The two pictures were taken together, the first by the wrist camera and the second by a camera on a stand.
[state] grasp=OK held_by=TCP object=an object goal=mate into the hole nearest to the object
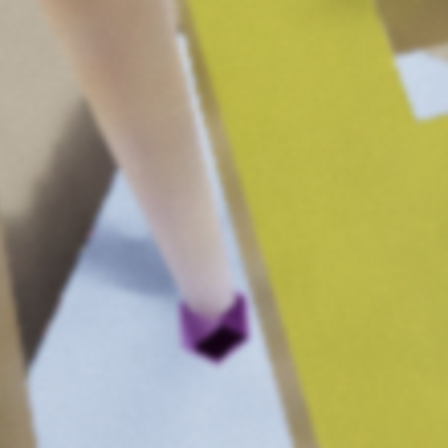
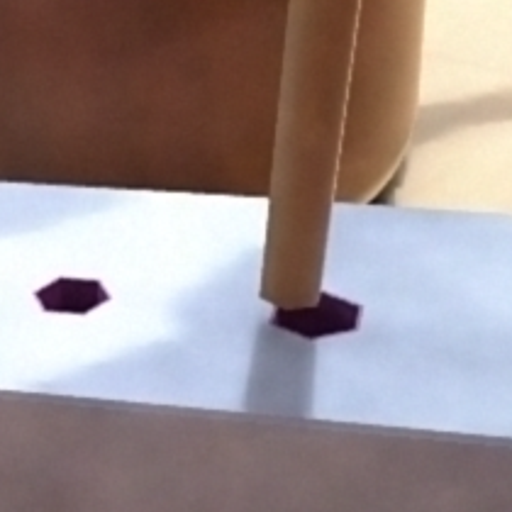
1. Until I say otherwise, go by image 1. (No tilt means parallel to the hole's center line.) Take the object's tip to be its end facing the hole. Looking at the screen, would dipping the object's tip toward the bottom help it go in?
Yes

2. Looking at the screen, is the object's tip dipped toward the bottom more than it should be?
No

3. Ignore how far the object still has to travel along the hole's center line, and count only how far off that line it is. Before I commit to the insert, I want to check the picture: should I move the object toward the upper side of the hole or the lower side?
Move it toward the lower side in the picture.

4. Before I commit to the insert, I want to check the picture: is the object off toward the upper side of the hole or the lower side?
It's off toward the upper side in the picture.
